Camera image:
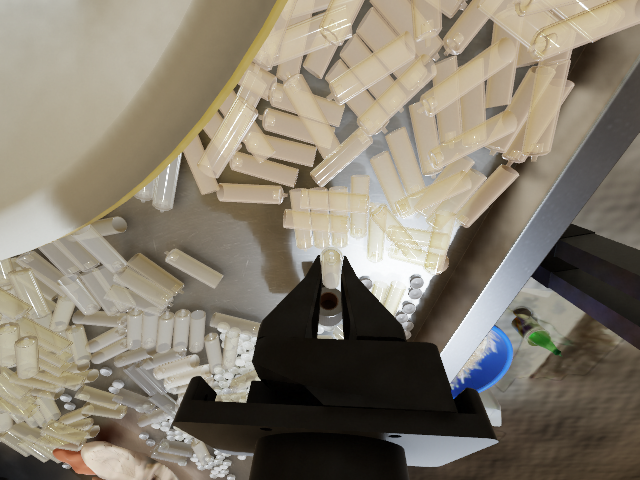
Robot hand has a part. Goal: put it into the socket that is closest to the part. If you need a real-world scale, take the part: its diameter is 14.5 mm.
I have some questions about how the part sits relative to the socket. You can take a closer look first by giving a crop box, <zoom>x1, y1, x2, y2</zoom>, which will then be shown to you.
<zoom>270, 210, 400, 340</zoom>
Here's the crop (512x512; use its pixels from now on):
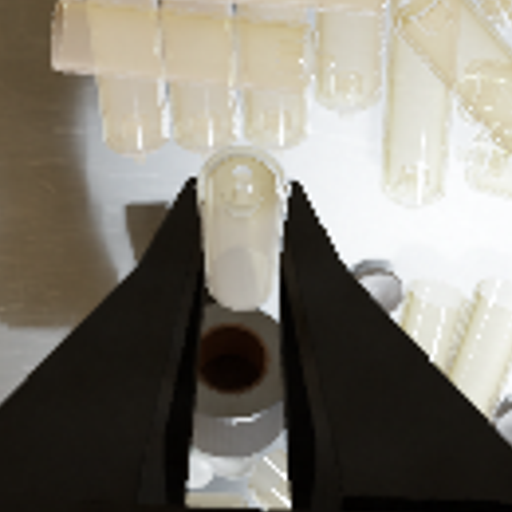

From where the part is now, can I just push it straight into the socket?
No. Tilt the part's tail end 15.5 degrees away from the viewer, pivoting on its leading end. Shift the part 0.2 cm to the left and 0.7 cm toward the viewer. Then guide it straight in.
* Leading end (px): (241, 275)
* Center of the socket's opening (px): (230, 358)
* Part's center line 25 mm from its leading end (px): (242, 235)
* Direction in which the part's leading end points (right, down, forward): [0.04, 0.44, 0.90]
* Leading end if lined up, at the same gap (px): (232, 304)
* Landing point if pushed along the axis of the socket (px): (239, 330)
